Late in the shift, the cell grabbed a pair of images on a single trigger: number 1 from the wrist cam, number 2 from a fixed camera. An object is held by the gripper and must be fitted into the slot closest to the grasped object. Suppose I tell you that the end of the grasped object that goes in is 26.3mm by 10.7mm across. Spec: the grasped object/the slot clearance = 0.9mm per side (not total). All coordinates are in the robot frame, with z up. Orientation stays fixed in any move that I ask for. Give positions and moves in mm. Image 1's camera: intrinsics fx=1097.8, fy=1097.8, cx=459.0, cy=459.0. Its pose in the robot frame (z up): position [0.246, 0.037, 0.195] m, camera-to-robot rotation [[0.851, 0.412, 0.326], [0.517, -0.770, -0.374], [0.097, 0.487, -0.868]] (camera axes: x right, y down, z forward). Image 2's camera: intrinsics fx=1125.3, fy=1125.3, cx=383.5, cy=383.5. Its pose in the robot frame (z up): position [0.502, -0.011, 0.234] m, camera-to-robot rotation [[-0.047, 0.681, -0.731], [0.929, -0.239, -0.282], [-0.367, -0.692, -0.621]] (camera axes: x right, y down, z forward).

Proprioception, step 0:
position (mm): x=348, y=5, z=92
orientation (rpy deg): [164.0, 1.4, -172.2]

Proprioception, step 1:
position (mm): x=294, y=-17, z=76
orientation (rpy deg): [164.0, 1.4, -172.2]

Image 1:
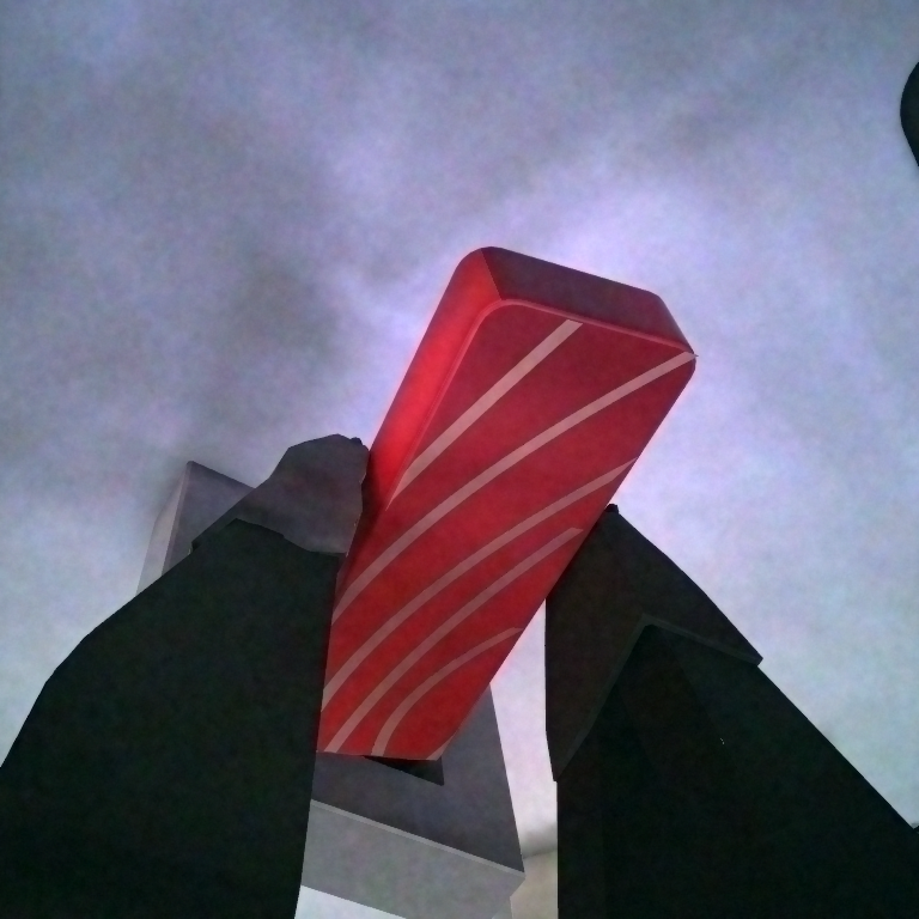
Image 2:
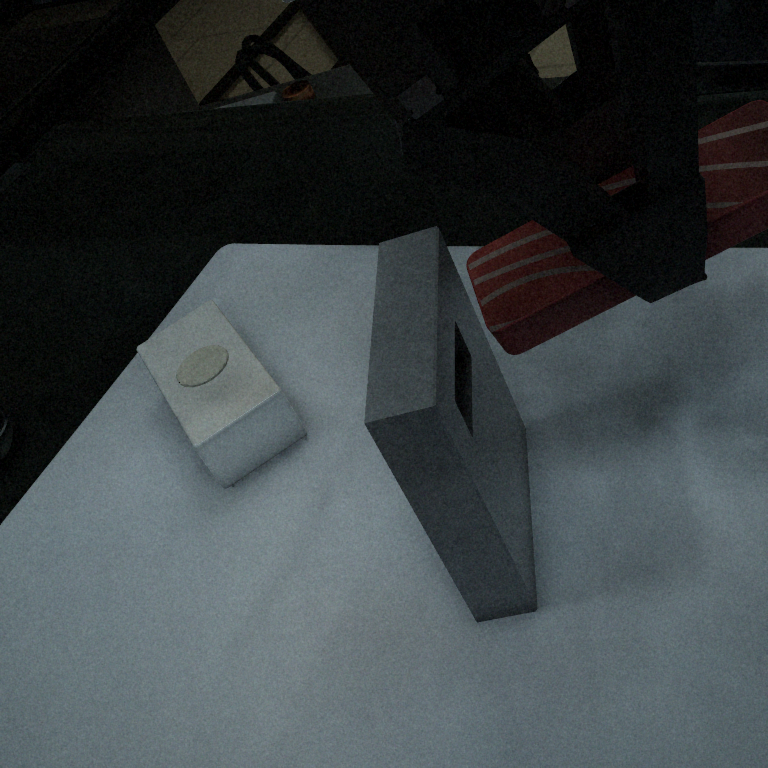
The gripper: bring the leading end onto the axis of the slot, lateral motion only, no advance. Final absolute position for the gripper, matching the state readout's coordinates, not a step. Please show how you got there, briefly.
Now at x=294, y=-17, z=76
Move by x=8, y=0, z=-12
x: 294 + 8 = 302
y: -17 + 0 = -17
z: 76 - 12 = 64
Answer: x=302, y=-17, z=64
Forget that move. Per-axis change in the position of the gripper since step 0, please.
x=-54, y=-22, z=-16
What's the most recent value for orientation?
[164.0, 1.4, -172.2]
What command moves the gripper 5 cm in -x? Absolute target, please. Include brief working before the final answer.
Now at x=294, y=-17, z=76
Move by x=-50, y=0, z=0
x: 294 - 50 = 244
y: -17 + 0 = -17
z: 76 + 0 = 76
Answer: x=244, y=-17, z=76
